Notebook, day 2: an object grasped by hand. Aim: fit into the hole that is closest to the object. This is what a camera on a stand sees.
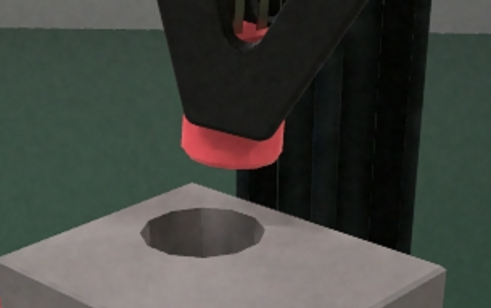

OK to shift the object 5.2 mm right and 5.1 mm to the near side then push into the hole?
Not yet. That move goes the wrong way. Tilt the object's rear end 4° left, pivoting on its lower end. Shift the object 5.2 mm left and 5.1 mm to the near side. Then push it straight in.
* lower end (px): x=231, y=153
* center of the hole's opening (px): x=202, y=231
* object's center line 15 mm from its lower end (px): x=237, y=68
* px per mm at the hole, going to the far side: 2.3
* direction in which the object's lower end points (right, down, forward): [-0.05, 0.88, 0.47]
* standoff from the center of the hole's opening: 12.4 mm
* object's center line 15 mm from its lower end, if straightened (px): x=230, y=68
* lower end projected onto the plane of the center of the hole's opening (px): x=231, y=219
